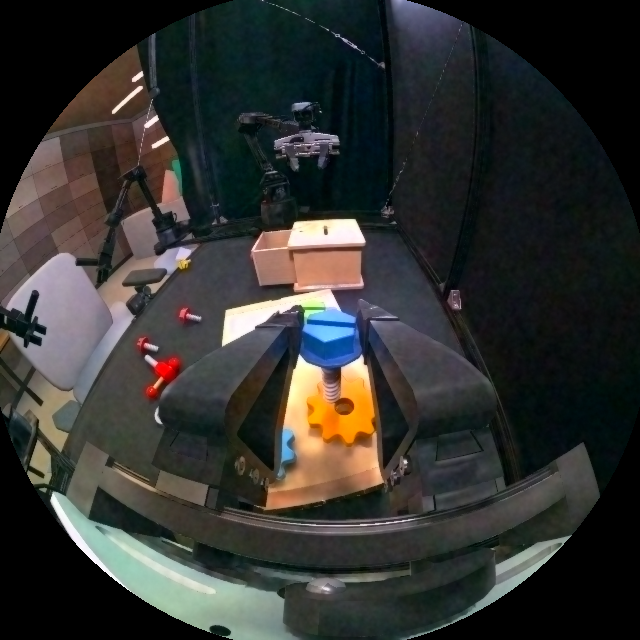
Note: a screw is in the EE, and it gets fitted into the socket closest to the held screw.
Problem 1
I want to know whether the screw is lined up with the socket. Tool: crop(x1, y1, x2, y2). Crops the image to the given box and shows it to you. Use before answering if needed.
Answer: crop(280, 330, 380, 430)
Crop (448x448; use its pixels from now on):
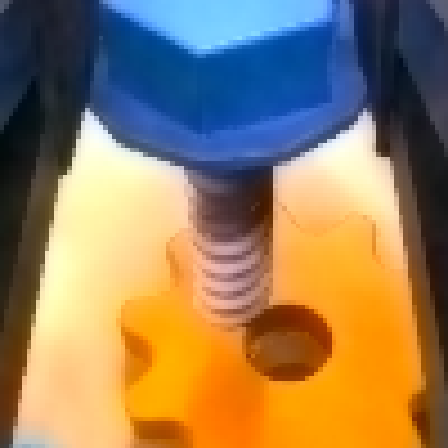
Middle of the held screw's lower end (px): (232, 299)
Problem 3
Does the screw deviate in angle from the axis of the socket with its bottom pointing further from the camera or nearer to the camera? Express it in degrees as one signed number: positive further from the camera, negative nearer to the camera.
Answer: -8
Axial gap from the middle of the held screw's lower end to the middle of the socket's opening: 0.011 m
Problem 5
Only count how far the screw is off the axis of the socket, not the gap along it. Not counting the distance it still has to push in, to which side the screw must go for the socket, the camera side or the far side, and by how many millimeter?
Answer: To the camera side, 2 mm.
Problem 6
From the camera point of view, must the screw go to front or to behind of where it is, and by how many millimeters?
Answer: To front, 2 mm
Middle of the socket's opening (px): (287, 342)
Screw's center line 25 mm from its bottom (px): (229, 185)
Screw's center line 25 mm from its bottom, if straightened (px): (229, 207)
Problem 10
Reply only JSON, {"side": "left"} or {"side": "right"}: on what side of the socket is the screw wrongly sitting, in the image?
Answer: {"side": "left"}
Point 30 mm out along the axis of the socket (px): (294, 243)
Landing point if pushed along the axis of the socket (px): (233, 332)
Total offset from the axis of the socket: 0.009 m
